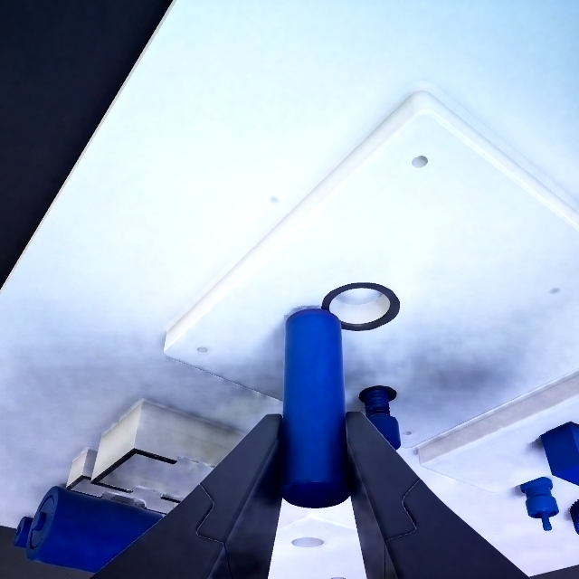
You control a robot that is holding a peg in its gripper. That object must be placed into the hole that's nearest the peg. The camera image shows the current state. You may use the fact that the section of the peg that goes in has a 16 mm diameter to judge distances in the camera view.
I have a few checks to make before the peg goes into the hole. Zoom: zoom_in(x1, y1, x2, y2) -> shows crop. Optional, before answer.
zoom_in(130, 240, 450, 560)
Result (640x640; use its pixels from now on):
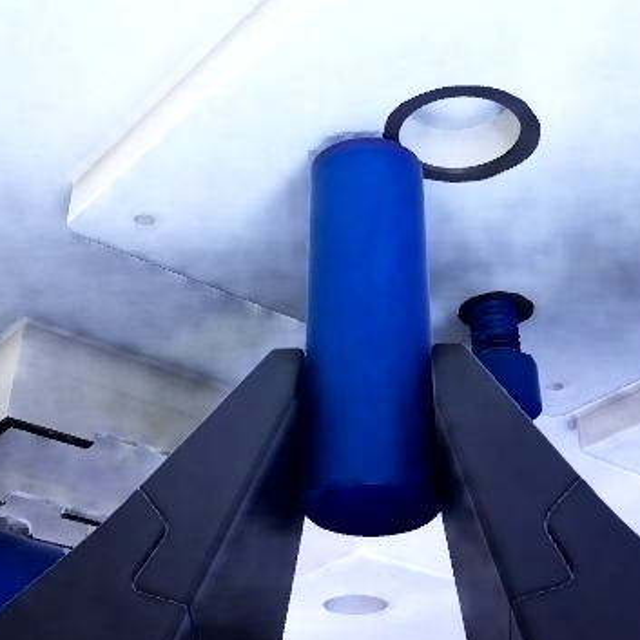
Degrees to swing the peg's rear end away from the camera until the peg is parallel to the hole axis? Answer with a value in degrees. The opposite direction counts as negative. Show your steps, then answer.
Leading end at [366, 170]
30 mm back along its center line: [370, 359]
If it were straight, that would be at [370, 362]
The difference has a component of 2.4 px closer to the camera
At about 3.82 px/mm, that's 2.4 / 3.82 = 0.6 mm
Its rear end leans asin(0.6 / 30) = 1° that way, so its leading end points farther from the camera
=> 1
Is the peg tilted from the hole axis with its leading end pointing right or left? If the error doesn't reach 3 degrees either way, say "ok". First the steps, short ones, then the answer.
Leading end at [366, 170]
30 mm back along its center line: [370, 359]
If it were straight, that would be at [370, 362]
The difference has a component of 0.8 px right
At about 8.0 px/mm, that's 0.8 / 8.0 = 0.1 mm
Its rear end leans asin(0.1 / 30) = 0° that way
=> ok
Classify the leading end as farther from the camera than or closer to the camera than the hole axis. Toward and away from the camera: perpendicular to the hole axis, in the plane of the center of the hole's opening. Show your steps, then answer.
Leading end at [366, 170], hole at [459, 136]
Gap along the axis ≈ 2.5 mm
Pushed straight in, it lands at [365, 157]
Its miss has a component of 15.9 px farther from the camera
Scale that way ≈ 4.34 px/mm
Offset = 15.9 / 4.34 = 3.7 mm
=> Farther
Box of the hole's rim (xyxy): [398, 96, 521, 173]
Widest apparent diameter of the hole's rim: 123 px
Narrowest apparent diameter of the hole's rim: 75 px
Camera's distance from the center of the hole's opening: 16.5 cm
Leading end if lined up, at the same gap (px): [460, 150]
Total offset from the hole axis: 13.9 mm
